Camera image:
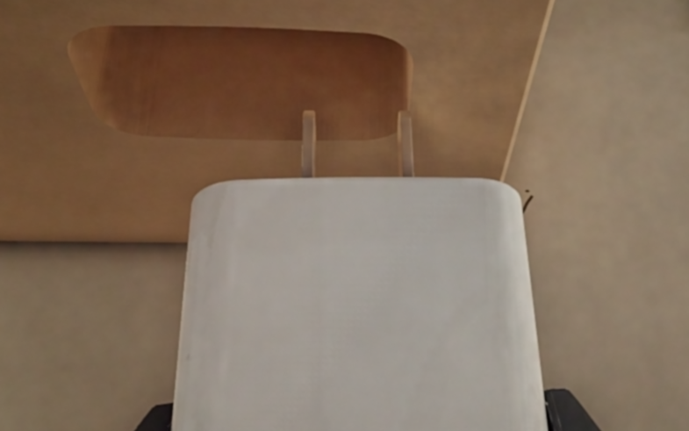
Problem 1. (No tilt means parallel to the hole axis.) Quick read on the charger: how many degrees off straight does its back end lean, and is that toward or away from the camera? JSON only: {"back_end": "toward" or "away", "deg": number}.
{"back_end": "toward", "deg": 1.9}

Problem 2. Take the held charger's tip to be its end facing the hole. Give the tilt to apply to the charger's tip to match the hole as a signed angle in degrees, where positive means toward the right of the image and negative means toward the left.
+1.6°

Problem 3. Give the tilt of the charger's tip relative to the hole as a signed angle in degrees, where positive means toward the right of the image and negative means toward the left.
-1.6°

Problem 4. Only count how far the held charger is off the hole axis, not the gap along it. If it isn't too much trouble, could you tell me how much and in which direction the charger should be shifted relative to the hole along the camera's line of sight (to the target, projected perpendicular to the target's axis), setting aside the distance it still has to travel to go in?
3.2 mm toward the camera

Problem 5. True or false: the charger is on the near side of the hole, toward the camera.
False

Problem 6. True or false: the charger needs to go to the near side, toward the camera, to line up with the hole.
True

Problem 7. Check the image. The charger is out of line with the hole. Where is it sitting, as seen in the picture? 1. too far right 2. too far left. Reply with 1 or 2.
1
